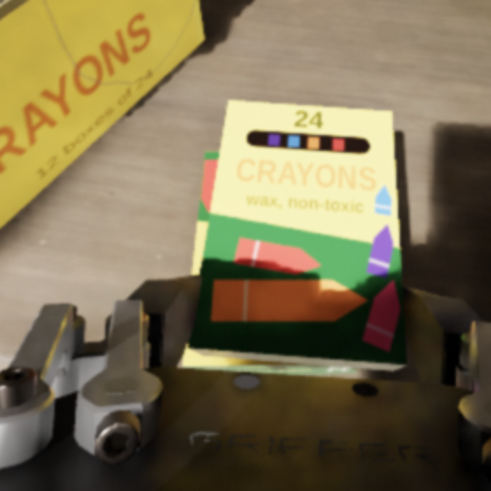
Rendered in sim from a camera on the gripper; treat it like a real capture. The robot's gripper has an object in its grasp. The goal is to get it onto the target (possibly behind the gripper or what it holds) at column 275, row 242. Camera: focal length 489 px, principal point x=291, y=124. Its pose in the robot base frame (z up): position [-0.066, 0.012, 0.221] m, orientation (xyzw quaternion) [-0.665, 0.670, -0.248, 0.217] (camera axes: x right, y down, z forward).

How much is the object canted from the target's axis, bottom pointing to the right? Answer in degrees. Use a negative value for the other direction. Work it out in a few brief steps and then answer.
Bottom at x=304, y=235
20 mm back along its center line: x=307, y=216
If it were straight, that would be at x=307, y=211
The difference has a component of 0.5 px to the left
At about 2.66 px/mm, that's 0.5 / 2.66 = 0.2 mm
Its rear end leans asin(0.2 / 20) = 1° that way, so its bottom points to the right
So: 1
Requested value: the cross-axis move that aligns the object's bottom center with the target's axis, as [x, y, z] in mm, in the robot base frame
[1.3, 11.8, 0.0]
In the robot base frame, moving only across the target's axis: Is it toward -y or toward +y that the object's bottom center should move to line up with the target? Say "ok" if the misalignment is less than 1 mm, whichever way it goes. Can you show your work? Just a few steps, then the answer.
Move to the right ≈ -11.8 mm, along [-0.10, -1.00, 0.00]
Move away from the viewer ≈ 0.2 mm, along [1.00, -0.10, 0.00]
y: -11.8 × -1.0 + 0.2 × -0.1 = 11.8 mm
So: +y
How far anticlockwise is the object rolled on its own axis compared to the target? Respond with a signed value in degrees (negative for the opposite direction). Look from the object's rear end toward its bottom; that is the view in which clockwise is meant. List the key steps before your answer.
Across its bottom, its midline runs from x=221, y=229 to x=388, y=241
Matched to the target, that would run from x=221, y=236 to x=387, y=234
So it's rolled about 5° clockwise
So: -5
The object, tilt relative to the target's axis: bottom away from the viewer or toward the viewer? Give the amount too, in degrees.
5° away
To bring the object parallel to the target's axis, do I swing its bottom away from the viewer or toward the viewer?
toward
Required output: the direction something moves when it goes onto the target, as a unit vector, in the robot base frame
[0.00, 0.00, -1.00]
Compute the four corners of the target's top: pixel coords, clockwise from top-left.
x=204, y=150, x=345, y=151, x=369, y=364, x=180, y=366
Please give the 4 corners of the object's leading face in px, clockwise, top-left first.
x=236, y=131, x=383, y=141, x=394, y=371, x=202, y=357
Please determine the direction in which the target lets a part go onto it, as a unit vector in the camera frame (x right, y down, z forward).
[-0.04, 0.62, 0.78]
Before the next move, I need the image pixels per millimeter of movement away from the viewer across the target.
2.2
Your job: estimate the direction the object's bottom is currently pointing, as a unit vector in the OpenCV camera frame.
[-0.02, 0.55, 0.84]
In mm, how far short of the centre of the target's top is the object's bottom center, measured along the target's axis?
10.1 mm
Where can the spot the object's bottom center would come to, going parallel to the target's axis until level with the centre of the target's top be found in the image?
x=303, y=245
